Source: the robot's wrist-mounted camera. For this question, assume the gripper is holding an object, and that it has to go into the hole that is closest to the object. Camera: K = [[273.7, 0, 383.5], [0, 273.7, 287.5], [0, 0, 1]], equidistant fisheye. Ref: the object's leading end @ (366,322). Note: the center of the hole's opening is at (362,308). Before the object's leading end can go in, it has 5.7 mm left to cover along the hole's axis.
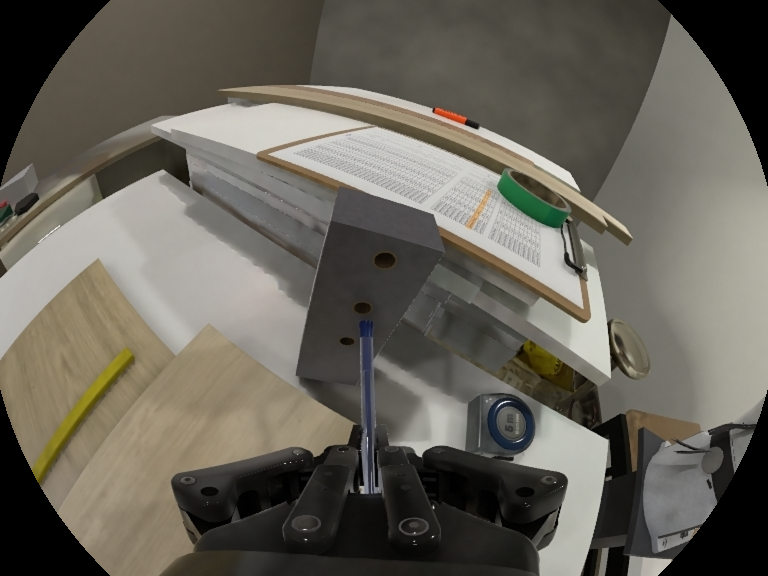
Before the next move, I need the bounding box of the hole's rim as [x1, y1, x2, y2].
[353, 302, 371, 313]
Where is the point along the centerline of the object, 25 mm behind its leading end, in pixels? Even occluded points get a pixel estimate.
(367,362)
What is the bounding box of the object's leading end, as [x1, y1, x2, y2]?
[358, 320, 373, 325]
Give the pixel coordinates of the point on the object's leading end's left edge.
(358,322)
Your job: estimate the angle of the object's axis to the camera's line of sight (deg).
69
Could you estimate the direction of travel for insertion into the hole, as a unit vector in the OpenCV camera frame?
[-0.03, -0.72, 0.69]
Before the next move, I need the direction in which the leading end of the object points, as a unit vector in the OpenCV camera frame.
[-0.04, -0.88, 0.47]
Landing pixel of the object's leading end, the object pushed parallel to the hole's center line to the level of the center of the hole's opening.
(366,315)
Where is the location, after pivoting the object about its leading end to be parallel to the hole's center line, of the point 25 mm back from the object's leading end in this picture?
(365,358)
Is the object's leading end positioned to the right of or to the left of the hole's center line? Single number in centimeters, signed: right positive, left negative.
+0.24
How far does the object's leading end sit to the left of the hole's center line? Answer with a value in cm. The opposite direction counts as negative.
-0.24
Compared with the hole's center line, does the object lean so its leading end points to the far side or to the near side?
near side
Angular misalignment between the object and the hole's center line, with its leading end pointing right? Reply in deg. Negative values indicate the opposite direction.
-2
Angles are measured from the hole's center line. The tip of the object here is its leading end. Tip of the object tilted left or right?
Left
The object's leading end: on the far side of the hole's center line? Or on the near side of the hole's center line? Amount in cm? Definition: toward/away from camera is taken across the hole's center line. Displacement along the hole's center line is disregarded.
0.71 cm to the far side
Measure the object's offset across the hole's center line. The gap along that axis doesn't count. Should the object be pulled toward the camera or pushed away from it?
pulled
